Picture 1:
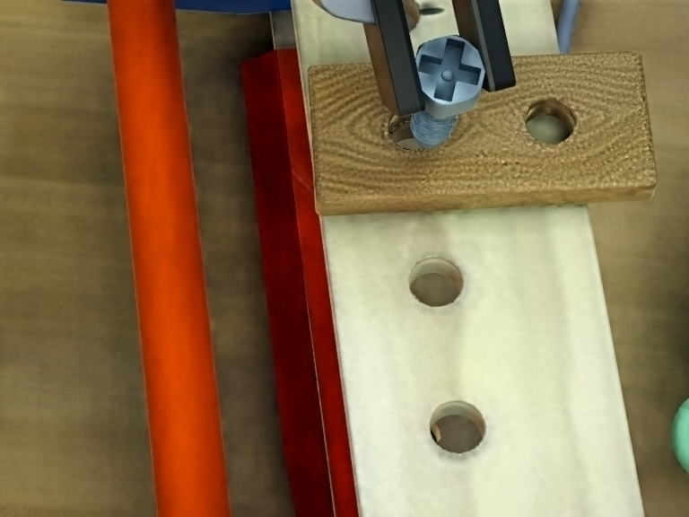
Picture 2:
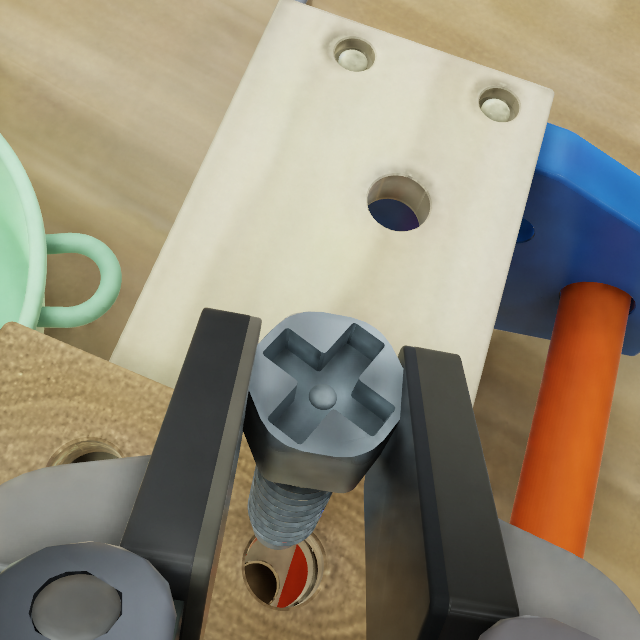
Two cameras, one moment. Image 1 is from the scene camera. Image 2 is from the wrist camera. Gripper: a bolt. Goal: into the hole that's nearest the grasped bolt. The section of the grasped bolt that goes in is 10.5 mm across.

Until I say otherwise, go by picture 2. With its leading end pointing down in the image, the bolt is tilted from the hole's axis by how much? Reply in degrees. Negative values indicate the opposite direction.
10
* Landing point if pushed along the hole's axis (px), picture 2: x=276, y=528
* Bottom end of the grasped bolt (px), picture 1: x=428, y=134
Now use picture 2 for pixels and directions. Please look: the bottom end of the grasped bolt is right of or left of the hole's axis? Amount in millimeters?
2 mm left
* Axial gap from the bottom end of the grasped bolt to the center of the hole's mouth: 5 mm
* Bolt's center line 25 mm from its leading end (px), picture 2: x=296, y=471
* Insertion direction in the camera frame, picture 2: [-0.11, 0.37, 0.92]
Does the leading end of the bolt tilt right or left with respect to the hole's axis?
Left
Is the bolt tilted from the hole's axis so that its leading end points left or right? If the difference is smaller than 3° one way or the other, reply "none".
none
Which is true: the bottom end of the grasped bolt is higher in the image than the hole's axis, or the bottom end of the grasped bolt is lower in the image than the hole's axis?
Higher
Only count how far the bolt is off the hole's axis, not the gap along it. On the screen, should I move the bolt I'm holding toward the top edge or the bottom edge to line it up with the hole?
bottom
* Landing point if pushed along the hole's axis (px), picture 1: x=427, y=142
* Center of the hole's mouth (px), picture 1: x=412, y=126
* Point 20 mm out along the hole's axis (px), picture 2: x=294, y=554
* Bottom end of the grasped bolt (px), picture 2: x=277, y=525
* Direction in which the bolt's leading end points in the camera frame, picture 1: [-0.06, 0.24, 0.97]
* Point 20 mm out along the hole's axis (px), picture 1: x=416, y=90
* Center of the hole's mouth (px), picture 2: x=284, y=565
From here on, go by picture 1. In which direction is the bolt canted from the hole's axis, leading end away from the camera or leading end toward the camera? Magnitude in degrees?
10° away
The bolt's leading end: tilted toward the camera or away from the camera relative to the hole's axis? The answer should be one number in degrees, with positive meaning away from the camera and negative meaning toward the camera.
10
